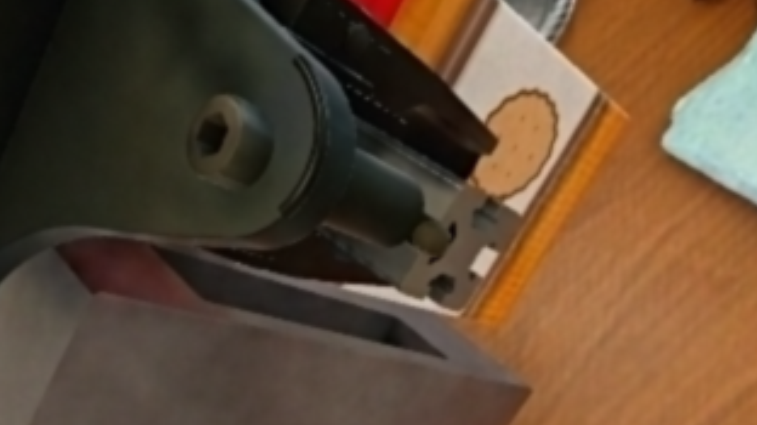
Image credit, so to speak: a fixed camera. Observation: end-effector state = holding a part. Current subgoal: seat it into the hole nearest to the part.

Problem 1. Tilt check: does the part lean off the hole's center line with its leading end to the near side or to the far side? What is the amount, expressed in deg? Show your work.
If it were straight, the part would be seen about 80° from end-on
It's seen about 79° from end-on
Its rear end leans 80 - 79 = 1° to the near side, so its leading end points to the far side
Final answer: Far side, 1 degree
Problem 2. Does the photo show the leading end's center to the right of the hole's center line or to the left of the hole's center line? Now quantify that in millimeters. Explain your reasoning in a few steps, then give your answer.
Leading end at (374, 282), hole at (321, 310)
Gap along the axis ≈ 10.0 mm
Pushed straight in, it lands at (346, 327)
Its miss has a component of 30.1 px right
Scale that way ≈ 5.3 px/mm
Offset = 30.1 / 5.3 = 5.7 mm
Final answer: Right, 5.7 mm
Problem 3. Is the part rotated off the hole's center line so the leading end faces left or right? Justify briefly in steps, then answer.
Leading end at (374, 282)
30 mm back along its center line: (459, 131)
If it were straight, that would be at (464, 134)
The difference has a component of 6.0 px left
At about 5.8 px/mm, that's 6.0 / 5.8 = 1.0 mm
Its rear end leans asin(1.0 / 30) = 2° that way, so its leading end points right
Final answer: Right
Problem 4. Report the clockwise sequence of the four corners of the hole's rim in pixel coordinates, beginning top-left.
(146, 242), (397, 316), (451, 360), (202, 300)
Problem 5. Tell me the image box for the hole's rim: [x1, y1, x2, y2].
[146, 242, 451, 360]
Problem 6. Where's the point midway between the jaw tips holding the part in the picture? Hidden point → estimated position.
(383, 163)
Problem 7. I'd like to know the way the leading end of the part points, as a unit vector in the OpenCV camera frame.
[-0.46, 0.83, 0.32]
